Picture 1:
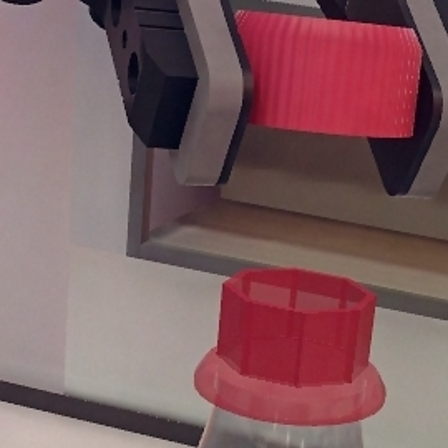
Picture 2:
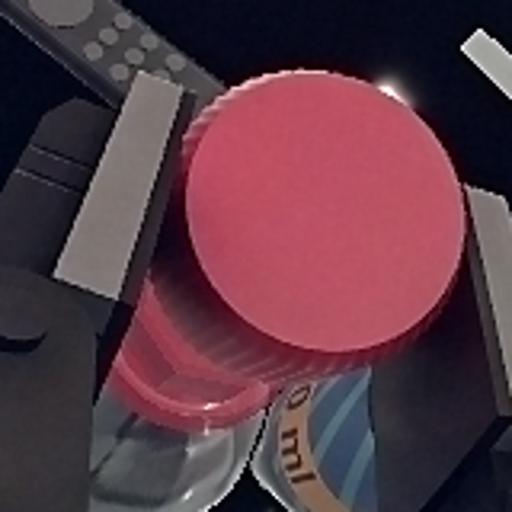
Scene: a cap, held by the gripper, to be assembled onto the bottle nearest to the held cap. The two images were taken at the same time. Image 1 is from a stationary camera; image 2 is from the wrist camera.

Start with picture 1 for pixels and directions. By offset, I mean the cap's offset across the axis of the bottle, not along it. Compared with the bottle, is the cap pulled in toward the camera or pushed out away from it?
Pushed out

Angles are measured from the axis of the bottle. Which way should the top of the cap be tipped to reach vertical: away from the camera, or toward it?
toward

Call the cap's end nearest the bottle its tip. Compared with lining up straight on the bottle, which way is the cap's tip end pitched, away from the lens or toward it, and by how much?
Toward the lens, 6°

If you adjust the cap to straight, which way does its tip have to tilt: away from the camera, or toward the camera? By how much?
Away from the camera, 6 degrees
